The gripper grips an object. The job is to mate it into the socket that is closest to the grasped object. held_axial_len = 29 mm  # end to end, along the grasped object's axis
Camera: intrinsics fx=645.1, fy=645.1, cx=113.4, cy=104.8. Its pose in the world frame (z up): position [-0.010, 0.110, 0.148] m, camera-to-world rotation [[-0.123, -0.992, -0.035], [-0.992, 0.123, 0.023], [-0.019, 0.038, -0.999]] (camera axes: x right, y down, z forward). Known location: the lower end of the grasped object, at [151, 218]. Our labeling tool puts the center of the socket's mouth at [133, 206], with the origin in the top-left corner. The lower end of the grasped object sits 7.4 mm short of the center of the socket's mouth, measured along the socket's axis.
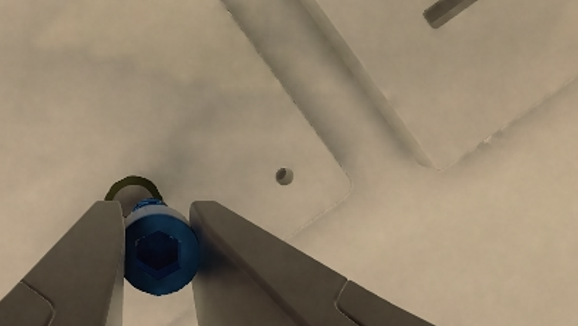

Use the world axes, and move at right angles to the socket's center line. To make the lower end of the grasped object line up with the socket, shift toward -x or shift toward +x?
+x
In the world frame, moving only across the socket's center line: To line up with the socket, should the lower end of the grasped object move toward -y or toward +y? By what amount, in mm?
3 mm +y
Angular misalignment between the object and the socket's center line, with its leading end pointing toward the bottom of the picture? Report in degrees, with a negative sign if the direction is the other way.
1
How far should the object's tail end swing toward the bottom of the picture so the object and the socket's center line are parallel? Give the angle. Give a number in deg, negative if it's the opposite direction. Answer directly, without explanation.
1
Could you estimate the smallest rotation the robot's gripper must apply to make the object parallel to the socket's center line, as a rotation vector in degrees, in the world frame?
[0, -1, 0]
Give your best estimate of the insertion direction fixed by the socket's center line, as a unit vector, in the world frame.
[0.00, 0.00, -1.00]
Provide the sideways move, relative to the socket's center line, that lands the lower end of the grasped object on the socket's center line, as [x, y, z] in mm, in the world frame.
[1.4, 3.3, 0.0]
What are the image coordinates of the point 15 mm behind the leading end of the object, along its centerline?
[155, 235]
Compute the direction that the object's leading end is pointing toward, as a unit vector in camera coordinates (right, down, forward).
[0.02, -0.02, 1.00]
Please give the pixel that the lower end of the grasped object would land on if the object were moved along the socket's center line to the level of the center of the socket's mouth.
[150, 211]
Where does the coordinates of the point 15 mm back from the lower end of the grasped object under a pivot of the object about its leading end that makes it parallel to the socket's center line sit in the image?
[155, 237]
